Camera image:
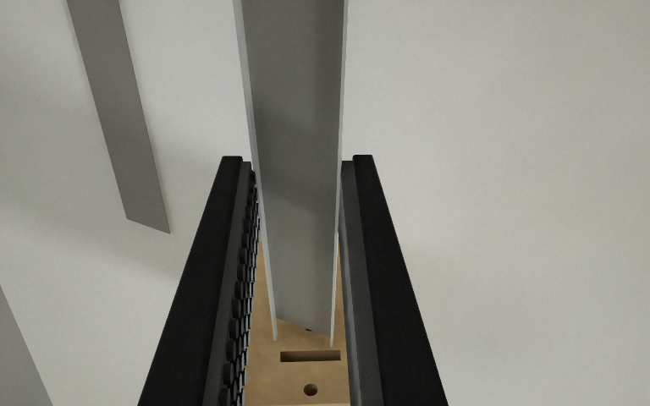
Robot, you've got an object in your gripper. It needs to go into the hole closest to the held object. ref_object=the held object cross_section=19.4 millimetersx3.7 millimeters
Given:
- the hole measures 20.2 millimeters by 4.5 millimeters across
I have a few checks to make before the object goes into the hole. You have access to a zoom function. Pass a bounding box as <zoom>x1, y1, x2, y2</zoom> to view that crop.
<zoom>200, 116, 490, 406</zoom>
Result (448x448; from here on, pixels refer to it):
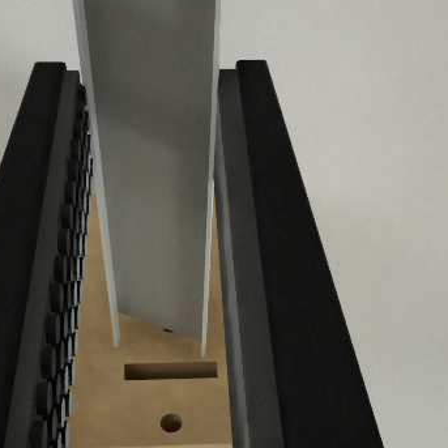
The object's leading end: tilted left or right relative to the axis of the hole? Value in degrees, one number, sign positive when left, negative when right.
0
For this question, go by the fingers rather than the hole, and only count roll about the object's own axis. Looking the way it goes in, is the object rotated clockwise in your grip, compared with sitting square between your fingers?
Yes
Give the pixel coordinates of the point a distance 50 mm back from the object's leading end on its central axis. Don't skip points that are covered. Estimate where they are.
(155, 197)
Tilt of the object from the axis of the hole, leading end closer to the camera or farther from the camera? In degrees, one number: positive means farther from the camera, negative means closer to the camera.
14
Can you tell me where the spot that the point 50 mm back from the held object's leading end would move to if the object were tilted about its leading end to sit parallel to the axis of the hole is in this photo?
(151, 151)
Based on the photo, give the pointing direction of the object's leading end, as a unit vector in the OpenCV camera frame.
[-0.01, 0.69, 0.72]
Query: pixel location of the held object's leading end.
(160, 344)
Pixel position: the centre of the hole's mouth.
(170, 370)
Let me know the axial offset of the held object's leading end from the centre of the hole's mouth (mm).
5 mm
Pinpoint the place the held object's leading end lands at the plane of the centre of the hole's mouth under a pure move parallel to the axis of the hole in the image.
(161, 359)
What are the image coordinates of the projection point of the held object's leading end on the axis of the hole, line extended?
(170, 355)
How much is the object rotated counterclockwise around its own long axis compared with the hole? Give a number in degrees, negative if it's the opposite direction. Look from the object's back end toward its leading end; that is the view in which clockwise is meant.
-8
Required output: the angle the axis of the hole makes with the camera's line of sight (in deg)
41 degrees
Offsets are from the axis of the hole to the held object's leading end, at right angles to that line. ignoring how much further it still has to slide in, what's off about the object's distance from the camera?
it's too far
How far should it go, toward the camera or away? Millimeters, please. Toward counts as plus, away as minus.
+3 mm
